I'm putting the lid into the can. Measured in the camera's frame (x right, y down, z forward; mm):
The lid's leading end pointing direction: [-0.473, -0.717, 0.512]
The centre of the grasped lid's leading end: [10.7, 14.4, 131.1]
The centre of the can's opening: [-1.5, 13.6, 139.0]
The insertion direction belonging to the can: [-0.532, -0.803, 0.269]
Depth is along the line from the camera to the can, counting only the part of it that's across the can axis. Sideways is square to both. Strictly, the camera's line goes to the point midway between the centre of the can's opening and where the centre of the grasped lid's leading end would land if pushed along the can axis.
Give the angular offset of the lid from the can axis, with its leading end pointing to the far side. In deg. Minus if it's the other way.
15

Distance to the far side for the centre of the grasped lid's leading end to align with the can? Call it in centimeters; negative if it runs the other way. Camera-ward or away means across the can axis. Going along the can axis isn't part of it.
0.6

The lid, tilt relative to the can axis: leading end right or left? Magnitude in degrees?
Right, 1°

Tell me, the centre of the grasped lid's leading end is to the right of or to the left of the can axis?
Right
